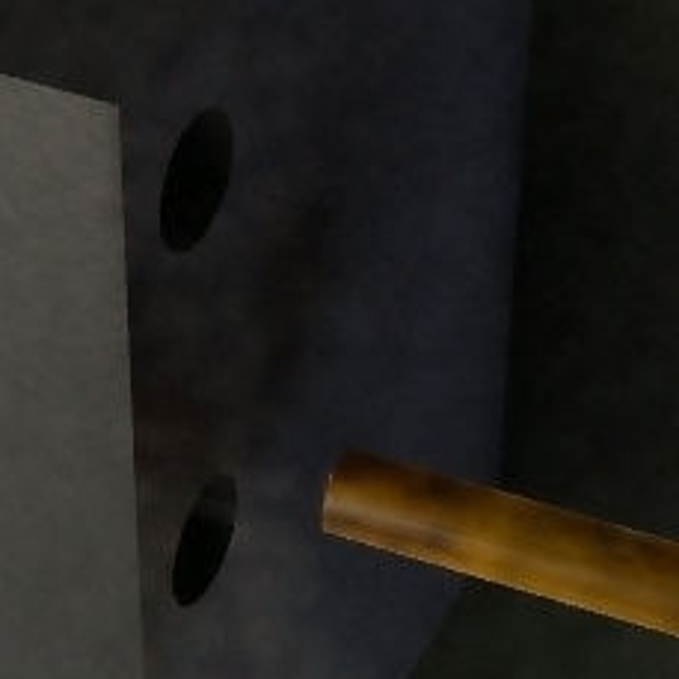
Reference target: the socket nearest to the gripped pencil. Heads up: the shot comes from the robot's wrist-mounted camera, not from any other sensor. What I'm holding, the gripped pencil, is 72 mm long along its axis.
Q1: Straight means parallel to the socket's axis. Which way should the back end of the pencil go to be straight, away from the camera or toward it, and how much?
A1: Toward the camera, 7 degrees.
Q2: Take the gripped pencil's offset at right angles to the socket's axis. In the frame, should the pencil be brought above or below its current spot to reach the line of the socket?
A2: Below
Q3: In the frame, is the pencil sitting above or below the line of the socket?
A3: Above
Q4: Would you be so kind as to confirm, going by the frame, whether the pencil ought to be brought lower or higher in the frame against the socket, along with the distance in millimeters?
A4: Lower, 6.2 mm
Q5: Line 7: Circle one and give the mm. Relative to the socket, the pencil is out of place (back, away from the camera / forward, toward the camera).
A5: Back, away from the camera, 2.9 mm
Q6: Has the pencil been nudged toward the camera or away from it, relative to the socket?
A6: Away from it
